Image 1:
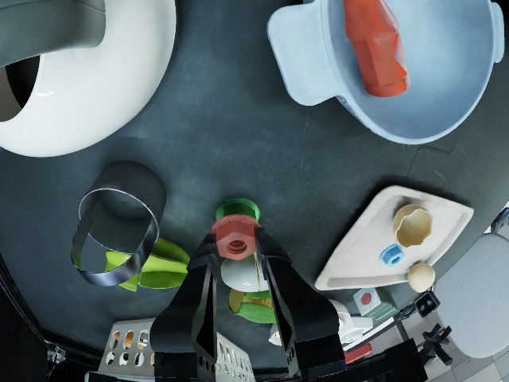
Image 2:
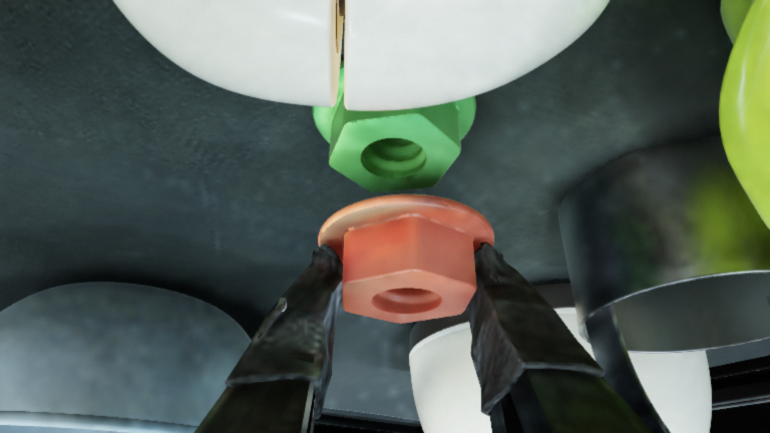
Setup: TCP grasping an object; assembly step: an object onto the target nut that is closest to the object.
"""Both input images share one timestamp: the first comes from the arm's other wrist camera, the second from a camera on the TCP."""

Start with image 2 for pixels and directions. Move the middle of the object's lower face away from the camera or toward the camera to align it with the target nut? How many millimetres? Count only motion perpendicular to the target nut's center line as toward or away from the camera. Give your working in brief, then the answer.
Image 2: leading end at (405, 238), target nut at (393, 159)
Image 1: leading end at (235, 232), target nut at (239, 225)
Let g be the gap along the axis, d the offset away from image 2's camera, and s the offset to the right in image 2
s ≈ 2.3 mm
In image 2 it looks 15.6 mm out along the axis: 0.8 g + 0.61 d - 0.01 s = 15.6
In image 1 it looks 4.2 mm out along the axis: 0.69 g - 0.72 d + 0.08 s = 4.2
Solving: g = 13.7 mm, d = 7.6 mm
Answer: 7.6 mm toward
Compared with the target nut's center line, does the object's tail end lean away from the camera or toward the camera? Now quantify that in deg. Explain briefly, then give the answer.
Leading end at (405, 238)
10 mm back along its center line: (406, 285)
If it were straight, that would be at (406, 285)
The difference has a component of 0.2 px away from the camera
At about 2.11 px/mm, that's 0.2 / 2.11 = 0.1 mm
Its tail end leans asin(0.1 / 10) = 1° that way, so its leading end points toward the camera
Answer: 1 deg away
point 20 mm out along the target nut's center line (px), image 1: (241, 246)
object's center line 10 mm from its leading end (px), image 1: (236, 243)
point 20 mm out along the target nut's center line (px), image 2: (393, 249)
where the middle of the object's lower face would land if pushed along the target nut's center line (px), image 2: (404, 181)
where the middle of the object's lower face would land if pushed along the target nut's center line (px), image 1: (233, 218)
